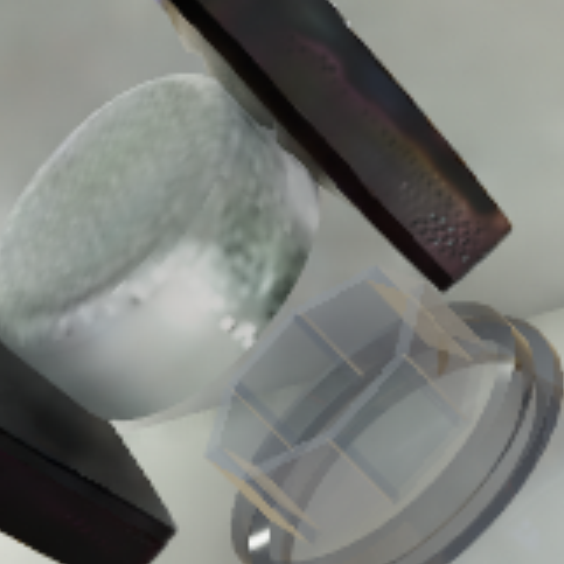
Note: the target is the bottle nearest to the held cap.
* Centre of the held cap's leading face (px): (190, 283)
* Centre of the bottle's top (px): (313, 369)
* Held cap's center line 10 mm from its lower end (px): (103, 209)
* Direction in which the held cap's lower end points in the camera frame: [0.72, 0.50, 0.48]
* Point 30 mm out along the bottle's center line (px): (45, 100)
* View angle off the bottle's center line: 64 deg
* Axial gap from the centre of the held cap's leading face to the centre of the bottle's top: 0.0083 m
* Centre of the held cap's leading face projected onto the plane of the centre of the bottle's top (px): (258, 351)
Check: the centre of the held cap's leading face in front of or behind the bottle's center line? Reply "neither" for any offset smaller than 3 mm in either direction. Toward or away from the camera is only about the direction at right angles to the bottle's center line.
Behind
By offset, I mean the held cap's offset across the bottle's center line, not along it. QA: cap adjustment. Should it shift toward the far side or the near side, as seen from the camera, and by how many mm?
Near side, 9.2 mm
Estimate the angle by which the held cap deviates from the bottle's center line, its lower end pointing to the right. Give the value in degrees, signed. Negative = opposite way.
4
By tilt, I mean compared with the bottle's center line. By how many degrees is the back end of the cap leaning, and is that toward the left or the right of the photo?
4°, toward the left.
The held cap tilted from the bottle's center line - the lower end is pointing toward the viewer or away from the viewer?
Away
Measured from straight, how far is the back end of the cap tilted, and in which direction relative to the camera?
7°, toward the camera
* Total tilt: 8 deg
